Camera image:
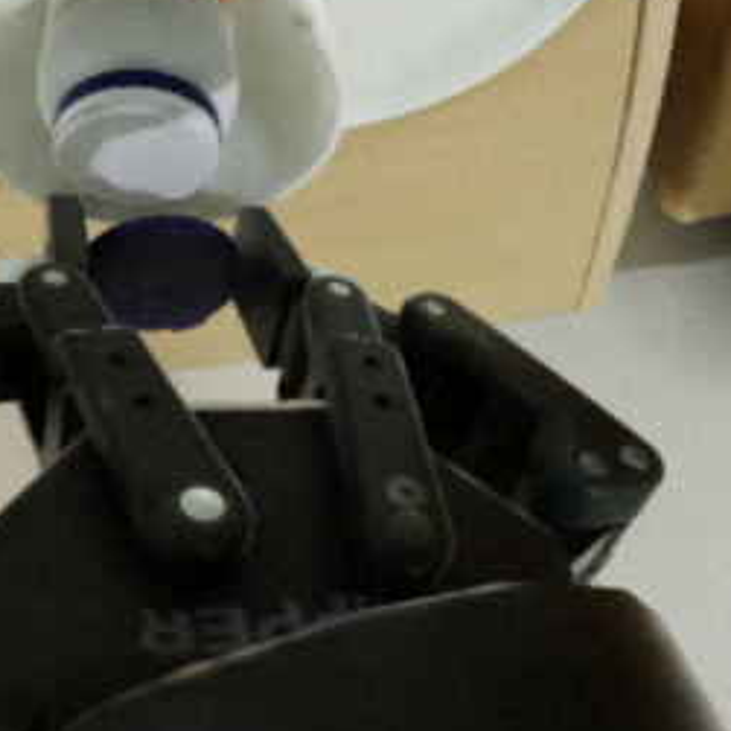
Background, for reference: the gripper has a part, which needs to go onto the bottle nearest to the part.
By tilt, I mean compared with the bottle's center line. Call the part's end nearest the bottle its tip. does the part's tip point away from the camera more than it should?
yes

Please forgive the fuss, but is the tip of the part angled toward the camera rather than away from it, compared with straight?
No

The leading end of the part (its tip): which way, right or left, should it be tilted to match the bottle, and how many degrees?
Right, 6°

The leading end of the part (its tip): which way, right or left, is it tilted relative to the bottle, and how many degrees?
Left, 6°

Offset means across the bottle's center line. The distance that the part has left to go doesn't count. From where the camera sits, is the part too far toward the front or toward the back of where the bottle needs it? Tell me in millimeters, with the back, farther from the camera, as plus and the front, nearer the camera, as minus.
+17.1 mm

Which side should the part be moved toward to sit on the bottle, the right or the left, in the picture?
left

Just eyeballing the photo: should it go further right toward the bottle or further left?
It should go further left.

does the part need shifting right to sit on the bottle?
no
